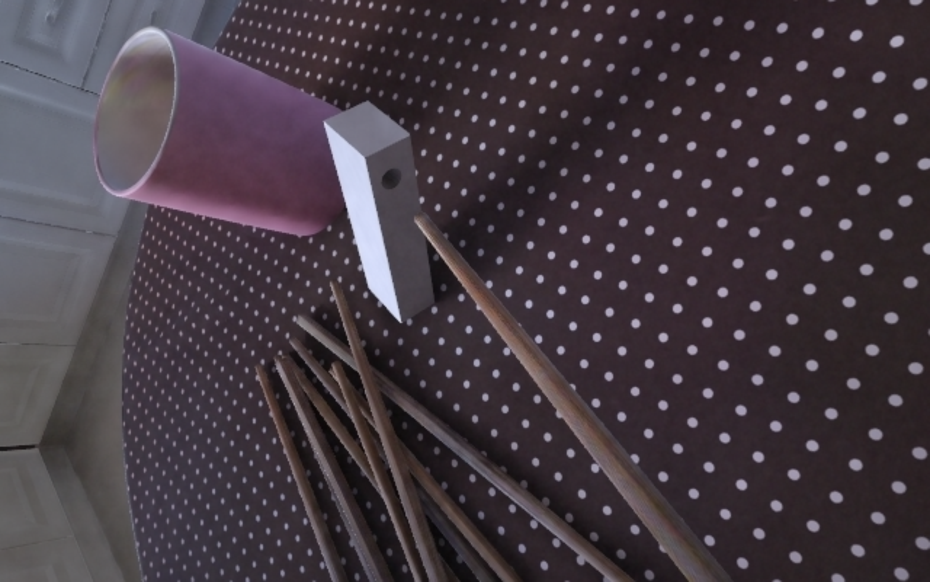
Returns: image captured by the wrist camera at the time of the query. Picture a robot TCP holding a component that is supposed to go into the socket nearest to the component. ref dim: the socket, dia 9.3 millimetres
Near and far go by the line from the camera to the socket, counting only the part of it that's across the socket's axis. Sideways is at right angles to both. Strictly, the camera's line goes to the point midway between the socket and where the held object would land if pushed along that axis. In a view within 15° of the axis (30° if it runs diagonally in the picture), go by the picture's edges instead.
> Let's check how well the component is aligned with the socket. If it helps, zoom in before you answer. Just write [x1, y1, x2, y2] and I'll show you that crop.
[350, 140, 500, 290]
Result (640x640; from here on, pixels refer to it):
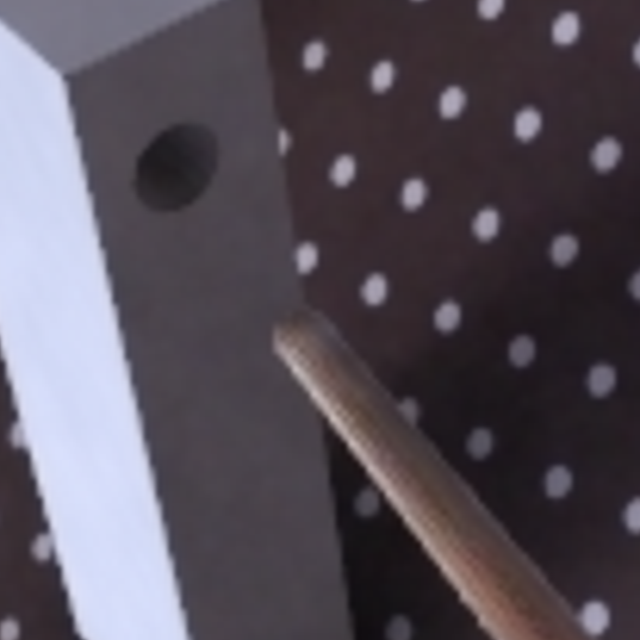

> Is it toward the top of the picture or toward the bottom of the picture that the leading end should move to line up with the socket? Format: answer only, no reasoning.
Up

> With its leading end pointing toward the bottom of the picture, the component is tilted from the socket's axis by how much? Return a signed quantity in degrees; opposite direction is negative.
-6

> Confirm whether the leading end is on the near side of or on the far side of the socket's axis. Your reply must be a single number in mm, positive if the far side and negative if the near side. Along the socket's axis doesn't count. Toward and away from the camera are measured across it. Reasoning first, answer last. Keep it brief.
Leading end at [297, 330], socket at [177, 167]
Gap along the axis ≈ 25.0 mm
Pushed straight in, it lands at [139, 187]
Its miss has a component of 15.9 px to the near side
Scale that way ≈ 7.87 px/mm
Offset = 15.9 / 7.87 = 2.0 mm
Final answer: -2.0

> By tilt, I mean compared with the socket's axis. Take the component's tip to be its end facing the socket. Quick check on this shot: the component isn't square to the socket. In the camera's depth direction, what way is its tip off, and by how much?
Away from the camera, 6°

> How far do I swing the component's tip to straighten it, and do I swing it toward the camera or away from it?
6°, toward the camera
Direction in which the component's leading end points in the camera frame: [-0.49, -0.63, 0.60]
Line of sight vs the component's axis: 45 degrees
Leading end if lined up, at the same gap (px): [337, 308]
